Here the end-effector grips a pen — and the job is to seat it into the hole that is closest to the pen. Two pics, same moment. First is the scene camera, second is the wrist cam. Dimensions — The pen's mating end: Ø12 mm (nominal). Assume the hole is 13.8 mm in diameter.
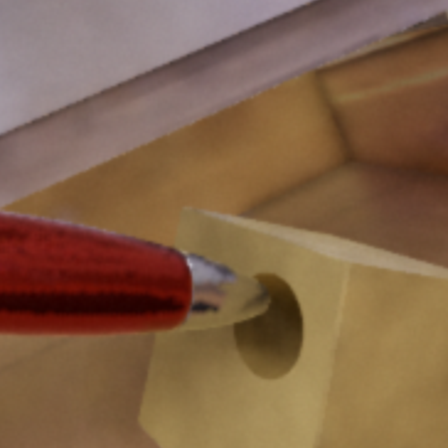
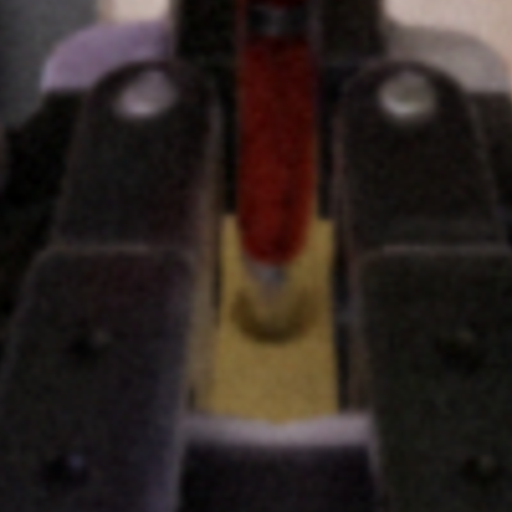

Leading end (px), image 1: (261, 298)
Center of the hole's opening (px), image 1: (265, 324)
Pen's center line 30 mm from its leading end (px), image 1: (63, 278)
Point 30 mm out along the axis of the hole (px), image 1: (67, 302)
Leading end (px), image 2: (272, 322)
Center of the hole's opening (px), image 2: (274, 311)
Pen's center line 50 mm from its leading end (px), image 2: (275, 32)
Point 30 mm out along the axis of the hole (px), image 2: (278, 152)
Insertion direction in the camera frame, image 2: [-0.03, 0.89, 0.45]
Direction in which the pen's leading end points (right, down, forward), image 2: [-0.02, 0.90, 0.43]
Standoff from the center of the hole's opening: 1 mm
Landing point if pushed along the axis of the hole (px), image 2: (272, 328)
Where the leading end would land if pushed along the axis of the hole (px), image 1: (268, 299)
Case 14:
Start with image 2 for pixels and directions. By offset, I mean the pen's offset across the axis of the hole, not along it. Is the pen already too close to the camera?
Yes
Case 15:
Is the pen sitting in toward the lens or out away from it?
in
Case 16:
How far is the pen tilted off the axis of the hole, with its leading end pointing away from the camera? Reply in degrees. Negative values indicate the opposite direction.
-1
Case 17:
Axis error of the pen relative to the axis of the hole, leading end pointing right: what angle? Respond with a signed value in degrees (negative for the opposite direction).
1
